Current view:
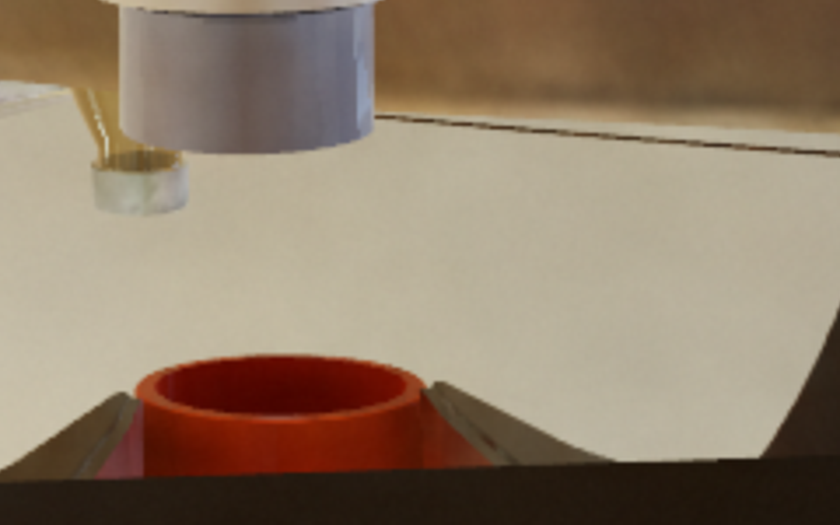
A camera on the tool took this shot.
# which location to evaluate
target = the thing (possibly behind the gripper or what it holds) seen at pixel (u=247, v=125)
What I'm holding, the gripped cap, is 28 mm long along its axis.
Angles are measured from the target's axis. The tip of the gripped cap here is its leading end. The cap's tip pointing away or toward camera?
away
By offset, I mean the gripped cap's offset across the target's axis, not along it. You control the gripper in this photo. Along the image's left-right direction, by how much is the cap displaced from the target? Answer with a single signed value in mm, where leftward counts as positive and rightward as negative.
-3 mm
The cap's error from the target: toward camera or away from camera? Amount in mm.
Away from camera, 10 mm.
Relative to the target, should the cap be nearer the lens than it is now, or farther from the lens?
Nearer
